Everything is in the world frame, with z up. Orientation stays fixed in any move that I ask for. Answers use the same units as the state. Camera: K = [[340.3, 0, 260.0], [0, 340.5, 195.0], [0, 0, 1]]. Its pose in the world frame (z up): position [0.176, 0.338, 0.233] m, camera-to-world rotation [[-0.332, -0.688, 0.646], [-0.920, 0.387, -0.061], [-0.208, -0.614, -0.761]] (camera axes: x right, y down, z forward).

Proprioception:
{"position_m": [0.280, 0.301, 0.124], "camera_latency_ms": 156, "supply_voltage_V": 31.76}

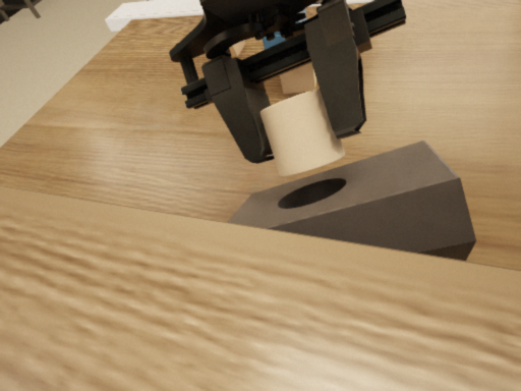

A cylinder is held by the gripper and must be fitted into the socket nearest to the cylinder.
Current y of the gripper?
0.301 m
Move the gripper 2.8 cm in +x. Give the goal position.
[0.308, 0.301, 0.124]
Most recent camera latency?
156 ms
